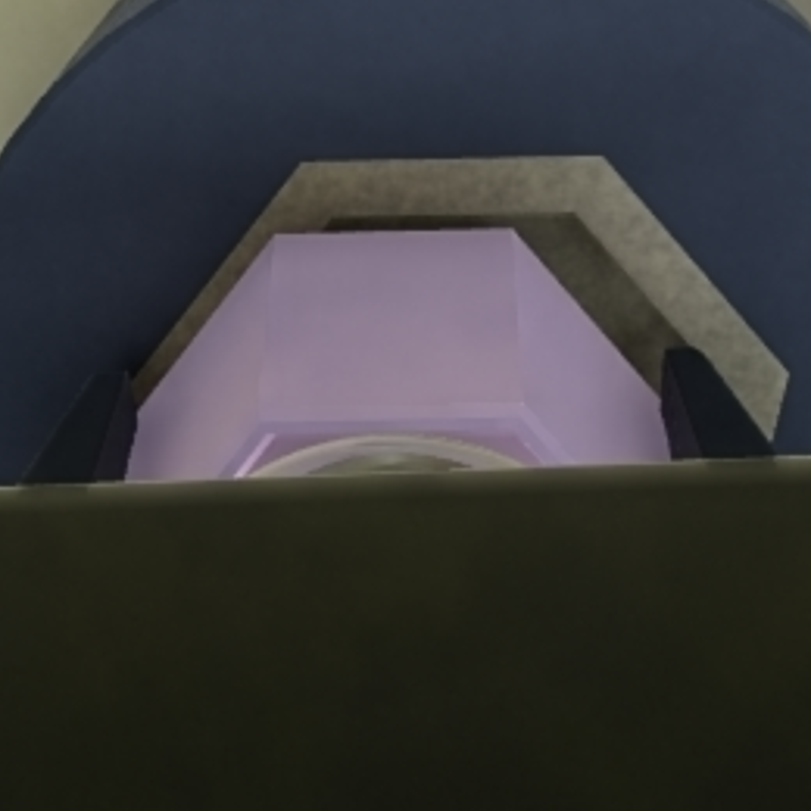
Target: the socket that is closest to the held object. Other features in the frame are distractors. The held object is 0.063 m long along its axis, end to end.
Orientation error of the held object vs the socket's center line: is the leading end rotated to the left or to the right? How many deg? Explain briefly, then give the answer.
Leading end at (400, 457)
10 mm back along its center line: (400, 512)
If it were straight, that would be at (399, 514)
The difference has a component of 1.3 px to the right
At about 11.16 px/mm, that's 1.3 / 11.16 = 0.1 mm
Its back end leans asin(0.1 / 10) = 1° that way, so its leading end points to the left
Answer: Left, 1°
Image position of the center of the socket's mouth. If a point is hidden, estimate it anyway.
(458, 448)
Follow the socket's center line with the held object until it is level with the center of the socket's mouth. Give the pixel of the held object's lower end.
(400, 452)
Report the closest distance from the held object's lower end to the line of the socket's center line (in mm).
5.6 mm
